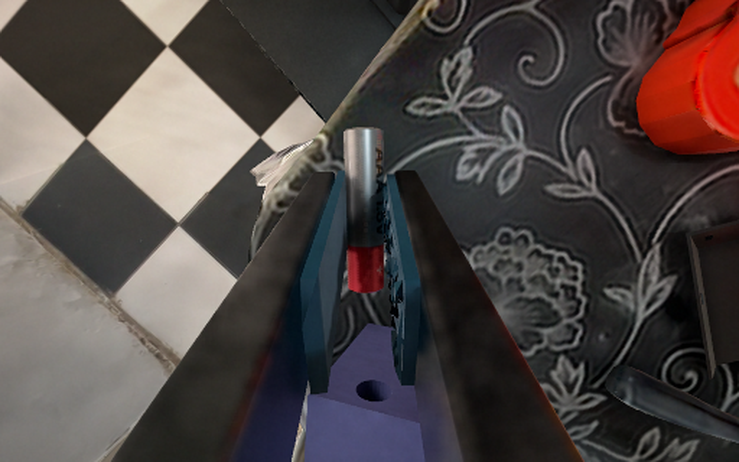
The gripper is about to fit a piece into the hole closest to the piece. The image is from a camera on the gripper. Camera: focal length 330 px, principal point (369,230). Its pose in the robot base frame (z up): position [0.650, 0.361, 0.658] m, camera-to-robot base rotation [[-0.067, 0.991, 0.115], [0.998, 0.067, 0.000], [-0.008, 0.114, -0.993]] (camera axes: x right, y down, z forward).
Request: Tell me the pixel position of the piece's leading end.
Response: (366,290)
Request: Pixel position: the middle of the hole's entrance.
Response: (373,390)
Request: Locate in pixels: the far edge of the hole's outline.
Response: (374,380)
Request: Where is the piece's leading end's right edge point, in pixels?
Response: (384,290)
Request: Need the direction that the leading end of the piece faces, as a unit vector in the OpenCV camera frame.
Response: [0.01, 0.98, 0.19]
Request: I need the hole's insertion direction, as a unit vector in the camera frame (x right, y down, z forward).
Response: [-0.07, 0.99, 0.11]
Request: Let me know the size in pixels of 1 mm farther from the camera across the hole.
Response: 2.0
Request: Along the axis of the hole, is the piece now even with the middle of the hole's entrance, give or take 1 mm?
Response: No
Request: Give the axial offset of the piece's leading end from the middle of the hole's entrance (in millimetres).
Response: 31.3 mm
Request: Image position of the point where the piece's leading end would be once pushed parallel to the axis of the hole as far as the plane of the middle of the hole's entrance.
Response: (359,393)
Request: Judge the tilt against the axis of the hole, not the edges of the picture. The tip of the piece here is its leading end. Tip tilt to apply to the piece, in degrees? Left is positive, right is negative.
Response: +4°
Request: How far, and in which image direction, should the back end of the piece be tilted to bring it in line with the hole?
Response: 4° to the right
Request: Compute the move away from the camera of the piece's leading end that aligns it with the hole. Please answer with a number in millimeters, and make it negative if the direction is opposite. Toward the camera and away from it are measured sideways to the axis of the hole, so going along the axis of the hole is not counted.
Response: 2.1
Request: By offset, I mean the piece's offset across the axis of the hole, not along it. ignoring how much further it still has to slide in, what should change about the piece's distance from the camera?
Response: make it farther
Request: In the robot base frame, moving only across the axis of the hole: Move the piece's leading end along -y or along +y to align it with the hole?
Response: +y
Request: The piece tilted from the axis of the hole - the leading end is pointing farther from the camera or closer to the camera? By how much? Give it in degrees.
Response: Farther, 5°
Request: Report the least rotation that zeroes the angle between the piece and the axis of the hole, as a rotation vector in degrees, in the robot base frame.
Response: [0, -4, -5]
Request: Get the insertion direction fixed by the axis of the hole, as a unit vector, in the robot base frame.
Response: [1.00, 0.00, 0.00]
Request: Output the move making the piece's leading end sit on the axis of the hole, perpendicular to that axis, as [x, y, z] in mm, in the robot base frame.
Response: [0.0, 4.4, -2.0]
